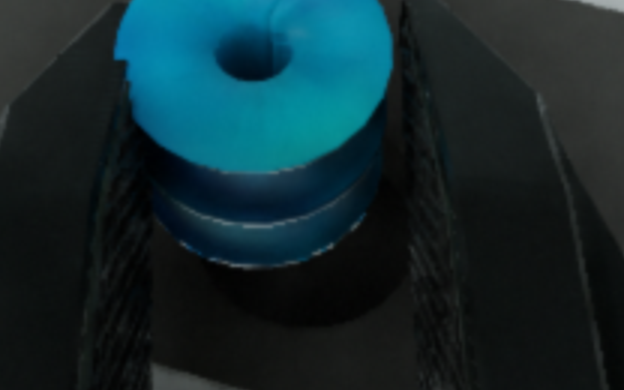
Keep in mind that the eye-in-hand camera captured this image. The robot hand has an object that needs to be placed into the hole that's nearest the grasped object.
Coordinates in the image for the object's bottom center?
(260, 155)
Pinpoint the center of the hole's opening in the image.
(307, 212)
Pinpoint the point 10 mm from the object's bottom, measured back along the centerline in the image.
(256, 92)
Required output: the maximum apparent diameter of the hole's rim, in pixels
233
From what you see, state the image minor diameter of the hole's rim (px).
222
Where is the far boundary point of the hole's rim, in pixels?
(302, 105)
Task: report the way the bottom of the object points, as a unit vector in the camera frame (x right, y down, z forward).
[0.00, 0.57, 0.82]
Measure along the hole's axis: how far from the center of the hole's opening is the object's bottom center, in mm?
11 mm
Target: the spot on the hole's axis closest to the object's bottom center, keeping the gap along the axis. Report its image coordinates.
(308, 171)
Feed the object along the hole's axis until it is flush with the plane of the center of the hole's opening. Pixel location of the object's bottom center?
(264, 197)
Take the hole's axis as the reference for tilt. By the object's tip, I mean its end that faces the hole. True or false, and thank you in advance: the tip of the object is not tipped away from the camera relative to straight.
True
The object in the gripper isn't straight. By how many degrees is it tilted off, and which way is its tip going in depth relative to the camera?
8°, tip toward the camera
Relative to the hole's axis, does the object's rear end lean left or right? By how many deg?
0°
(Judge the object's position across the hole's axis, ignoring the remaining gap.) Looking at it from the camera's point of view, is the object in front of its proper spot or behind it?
behind
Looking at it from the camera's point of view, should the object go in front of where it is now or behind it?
front
